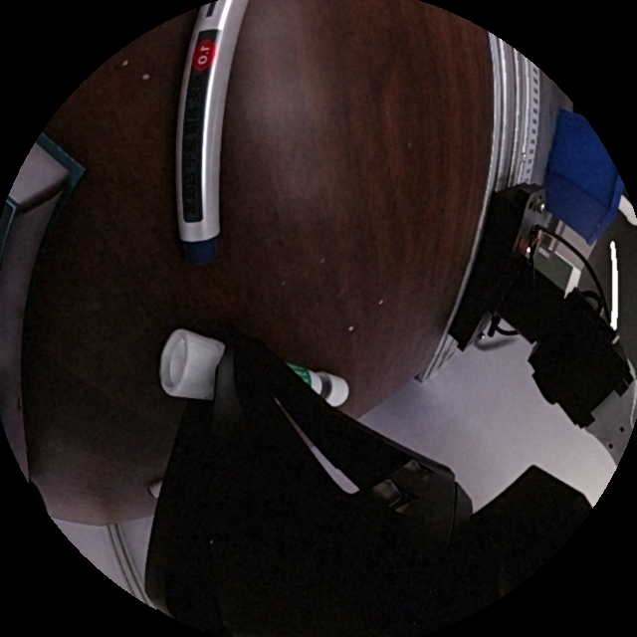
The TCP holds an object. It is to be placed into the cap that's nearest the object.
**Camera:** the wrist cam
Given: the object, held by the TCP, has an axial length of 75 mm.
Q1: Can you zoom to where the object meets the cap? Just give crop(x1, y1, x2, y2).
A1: crop(270, 350, 370, 450)
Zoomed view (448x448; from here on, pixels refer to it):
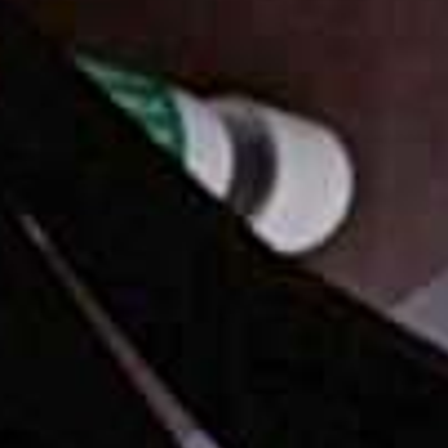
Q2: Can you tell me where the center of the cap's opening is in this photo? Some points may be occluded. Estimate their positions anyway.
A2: x=212, y=168
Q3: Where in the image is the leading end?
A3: x=178, y=161
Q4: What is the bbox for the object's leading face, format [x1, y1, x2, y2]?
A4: [125, 98, 235, 225]
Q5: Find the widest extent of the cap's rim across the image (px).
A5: 131
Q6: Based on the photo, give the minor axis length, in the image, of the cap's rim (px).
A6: 110
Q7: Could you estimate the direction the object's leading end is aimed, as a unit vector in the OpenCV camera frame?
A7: [0.47, 0.31, 0.82]
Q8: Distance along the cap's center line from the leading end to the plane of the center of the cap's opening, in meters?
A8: 0.011 m
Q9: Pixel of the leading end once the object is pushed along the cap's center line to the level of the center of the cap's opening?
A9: x=228, y=171
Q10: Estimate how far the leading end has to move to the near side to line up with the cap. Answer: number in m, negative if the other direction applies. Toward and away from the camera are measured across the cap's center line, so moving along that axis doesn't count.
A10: -0.002
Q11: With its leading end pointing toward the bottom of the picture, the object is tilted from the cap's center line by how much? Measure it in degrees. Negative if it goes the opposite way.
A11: -3
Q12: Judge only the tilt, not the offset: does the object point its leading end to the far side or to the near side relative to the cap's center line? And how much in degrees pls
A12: 4 degrees to the far side
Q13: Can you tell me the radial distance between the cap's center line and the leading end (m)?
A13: 0.002
